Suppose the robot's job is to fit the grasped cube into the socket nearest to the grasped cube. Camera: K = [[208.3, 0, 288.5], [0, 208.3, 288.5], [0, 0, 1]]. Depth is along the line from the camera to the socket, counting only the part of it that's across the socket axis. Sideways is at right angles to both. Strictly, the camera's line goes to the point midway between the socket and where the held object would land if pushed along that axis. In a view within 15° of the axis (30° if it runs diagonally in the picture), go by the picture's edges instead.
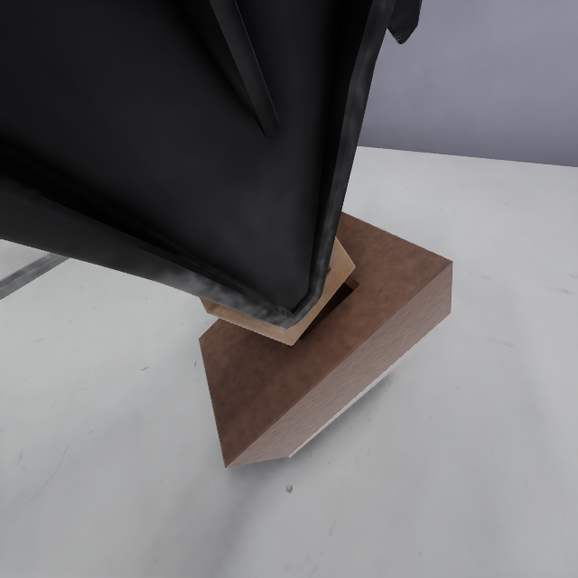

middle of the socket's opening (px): (300, 290)
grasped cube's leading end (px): (294, 284)
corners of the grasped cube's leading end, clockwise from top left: (296, 236), (357, 267), (292, 347), (248, 296)
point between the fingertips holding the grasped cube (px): (287, 251)
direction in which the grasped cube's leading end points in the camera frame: [0.55, 0.41, 0.73]
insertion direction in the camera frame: [0.53, 0.47, 0.71]
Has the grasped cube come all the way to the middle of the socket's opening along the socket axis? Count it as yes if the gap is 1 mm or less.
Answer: no
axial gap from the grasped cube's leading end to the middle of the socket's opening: 8.8 mm
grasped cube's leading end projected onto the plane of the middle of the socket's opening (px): (306, 295)
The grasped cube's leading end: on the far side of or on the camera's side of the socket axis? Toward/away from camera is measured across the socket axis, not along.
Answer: camera's side
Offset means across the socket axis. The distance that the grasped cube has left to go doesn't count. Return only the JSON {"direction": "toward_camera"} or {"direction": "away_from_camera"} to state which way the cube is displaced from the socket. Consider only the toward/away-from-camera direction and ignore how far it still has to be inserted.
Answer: {"direction": "toward_camera"}
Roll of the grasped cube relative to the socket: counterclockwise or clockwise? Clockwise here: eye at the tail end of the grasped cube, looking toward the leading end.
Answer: counterclockwise
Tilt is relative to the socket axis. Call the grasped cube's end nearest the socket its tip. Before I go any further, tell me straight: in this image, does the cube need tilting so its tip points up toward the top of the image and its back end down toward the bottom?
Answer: No
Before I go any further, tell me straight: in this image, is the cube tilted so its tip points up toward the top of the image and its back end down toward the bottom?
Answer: Yes
